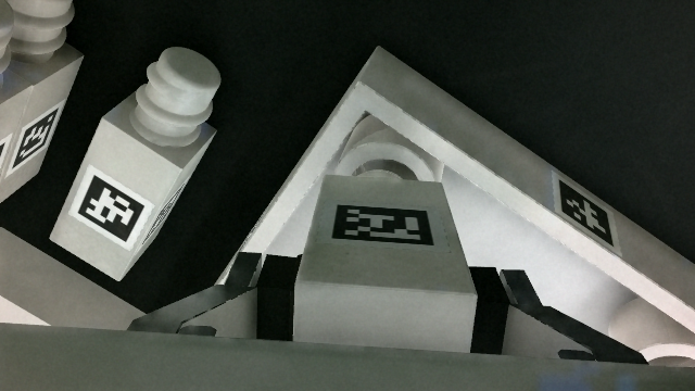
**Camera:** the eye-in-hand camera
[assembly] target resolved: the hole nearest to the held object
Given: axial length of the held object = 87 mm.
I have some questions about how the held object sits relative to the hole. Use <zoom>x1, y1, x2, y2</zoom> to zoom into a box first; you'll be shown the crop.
<zoom>260, 31, 620, 391</zoom>
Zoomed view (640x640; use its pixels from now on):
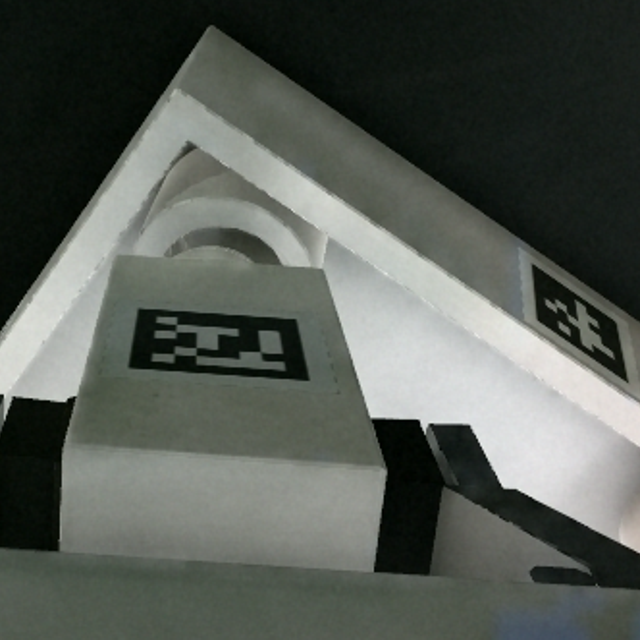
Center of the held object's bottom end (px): (211, 301)
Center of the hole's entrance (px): (225, 288)
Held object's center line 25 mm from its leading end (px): (211, 356)
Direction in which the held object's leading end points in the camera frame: [0.04, -0.31, 0.95]
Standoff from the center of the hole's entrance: 4.8 mm
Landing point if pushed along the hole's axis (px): (216, 287)
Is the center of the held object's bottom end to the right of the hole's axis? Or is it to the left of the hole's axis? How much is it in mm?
1.6 mm left
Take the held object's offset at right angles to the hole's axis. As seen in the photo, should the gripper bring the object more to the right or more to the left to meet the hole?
It should bring it more to the right.
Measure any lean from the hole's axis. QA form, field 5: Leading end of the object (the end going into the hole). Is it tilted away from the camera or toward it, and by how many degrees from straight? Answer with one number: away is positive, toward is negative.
15°
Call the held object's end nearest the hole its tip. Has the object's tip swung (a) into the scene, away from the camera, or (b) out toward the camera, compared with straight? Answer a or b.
a
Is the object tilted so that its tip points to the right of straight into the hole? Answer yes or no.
no
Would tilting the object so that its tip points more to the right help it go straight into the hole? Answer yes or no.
yes
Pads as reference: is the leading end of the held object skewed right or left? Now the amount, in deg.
1° right
